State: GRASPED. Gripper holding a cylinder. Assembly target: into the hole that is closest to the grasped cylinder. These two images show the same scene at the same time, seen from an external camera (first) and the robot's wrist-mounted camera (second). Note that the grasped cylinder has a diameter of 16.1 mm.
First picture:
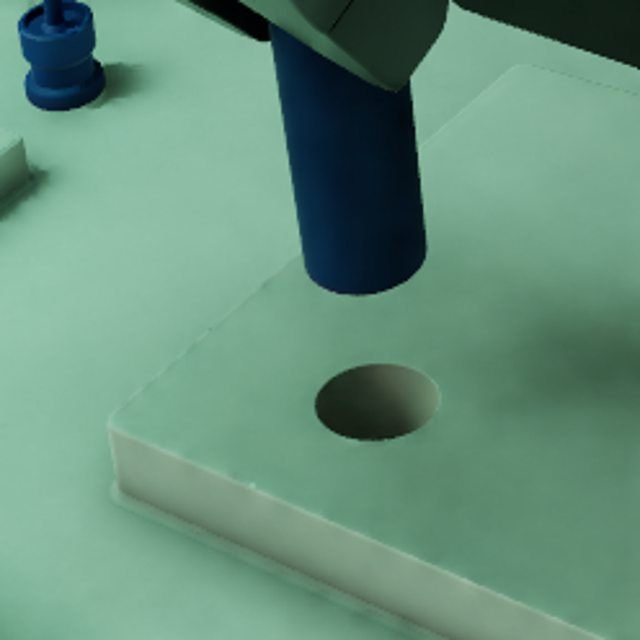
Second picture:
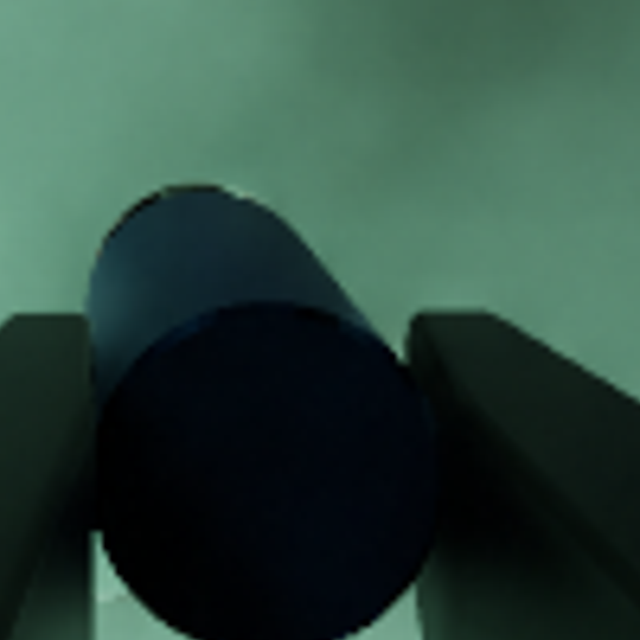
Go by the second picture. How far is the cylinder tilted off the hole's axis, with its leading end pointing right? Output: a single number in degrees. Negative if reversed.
-2
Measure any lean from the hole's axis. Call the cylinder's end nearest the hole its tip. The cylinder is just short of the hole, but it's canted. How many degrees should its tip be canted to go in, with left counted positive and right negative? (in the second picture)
-2°
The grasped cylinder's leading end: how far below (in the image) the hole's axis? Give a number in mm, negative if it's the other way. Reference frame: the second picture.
0.1
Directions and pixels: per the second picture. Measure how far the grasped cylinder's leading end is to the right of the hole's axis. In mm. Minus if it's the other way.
-0.2
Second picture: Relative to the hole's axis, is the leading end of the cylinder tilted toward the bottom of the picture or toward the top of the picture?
up
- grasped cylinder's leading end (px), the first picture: (365, 256)
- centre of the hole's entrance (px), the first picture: (377, 400)
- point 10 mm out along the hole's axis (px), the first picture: (373, 344)
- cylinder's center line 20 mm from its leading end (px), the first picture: (350, 139)
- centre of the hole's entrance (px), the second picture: (200, 290)
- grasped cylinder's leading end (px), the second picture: (205, 309)
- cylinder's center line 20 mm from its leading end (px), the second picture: (225, 363)
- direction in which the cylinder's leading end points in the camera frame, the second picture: [0.01, -0.02, 1.00]
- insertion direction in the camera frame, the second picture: [0.04, 0.09, 1.00]
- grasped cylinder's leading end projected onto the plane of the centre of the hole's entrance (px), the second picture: (197, 292)
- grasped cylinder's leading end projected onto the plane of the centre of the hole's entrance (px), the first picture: (375, 400)
